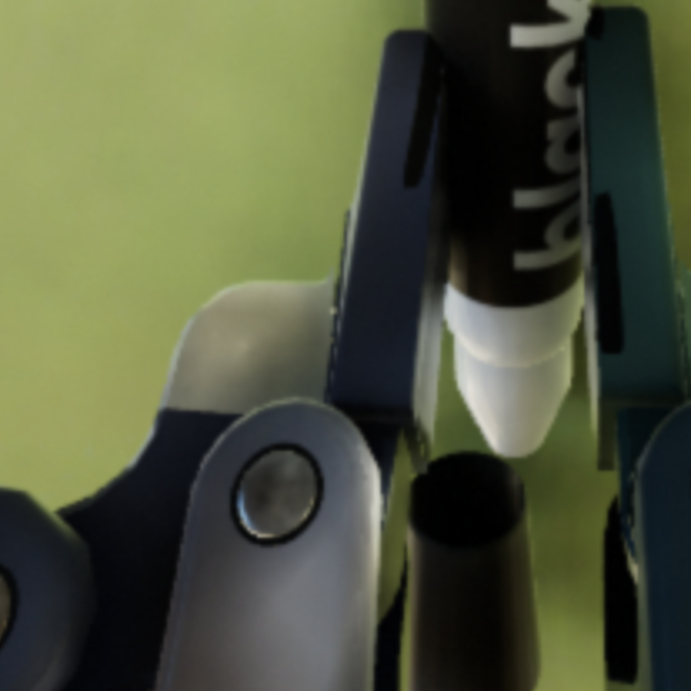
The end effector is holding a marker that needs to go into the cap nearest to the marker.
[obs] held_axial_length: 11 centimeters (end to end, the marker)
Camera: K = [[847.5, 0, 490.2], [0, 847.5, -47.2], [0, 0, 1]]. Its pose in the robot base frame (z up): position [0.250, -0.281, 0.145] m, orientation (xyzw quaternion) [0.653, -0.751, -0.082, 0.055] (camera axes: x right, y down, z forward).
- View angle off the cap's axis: 47°
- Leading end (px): (514, 429)

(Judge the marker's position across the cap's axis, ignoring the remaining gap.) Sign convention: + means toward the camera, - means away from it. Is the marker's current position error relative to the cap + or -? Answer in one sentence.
The error is -.
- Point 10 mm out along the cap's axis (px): (464, 427)

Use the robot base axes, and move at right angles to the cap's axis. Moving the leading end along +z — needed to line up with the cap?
Yes
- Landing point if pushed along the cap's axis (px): (514, 463)
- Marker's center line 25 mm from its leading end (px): (512, 276)

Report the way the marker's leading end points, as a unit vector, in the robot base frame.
[-0.98, 0.12, -0.18]

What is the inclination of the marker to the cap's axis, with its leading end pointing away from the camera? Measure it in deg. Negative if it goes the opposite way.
11

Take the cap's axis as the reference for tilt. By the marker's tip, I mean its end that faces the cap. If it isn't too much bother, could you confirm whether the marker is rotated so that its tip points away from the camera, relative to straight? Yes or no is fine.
Yes

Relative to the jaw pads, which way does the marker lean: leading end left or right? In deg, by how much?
1° right
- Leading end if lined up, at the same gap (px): (465, 462)

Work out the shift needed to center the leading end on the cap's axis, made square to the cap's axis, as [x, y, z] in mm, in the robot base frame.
[0.9, 6.0, 5.6]
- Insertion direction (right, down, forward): [0.01, 0.98, 0.18]
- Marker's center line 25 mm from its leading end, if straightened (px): (513, 252)

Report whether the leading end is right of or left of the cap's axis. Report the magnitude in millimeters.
6.3 mm right

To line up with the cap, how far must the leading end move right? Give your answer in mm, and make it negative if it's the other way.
-6.3

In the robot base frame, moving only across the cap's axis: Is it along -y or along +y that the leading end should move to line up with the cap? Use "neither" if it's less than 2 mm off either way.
+y

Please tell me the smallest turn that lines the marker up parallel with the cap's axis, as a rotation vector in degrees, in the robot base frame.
[1, 11, 0]
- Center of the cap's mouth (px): (466, 498)

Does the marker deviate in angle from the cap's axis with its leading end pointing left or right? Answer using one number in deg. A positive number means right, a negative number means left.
1
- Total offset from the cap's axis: 8.3 mm
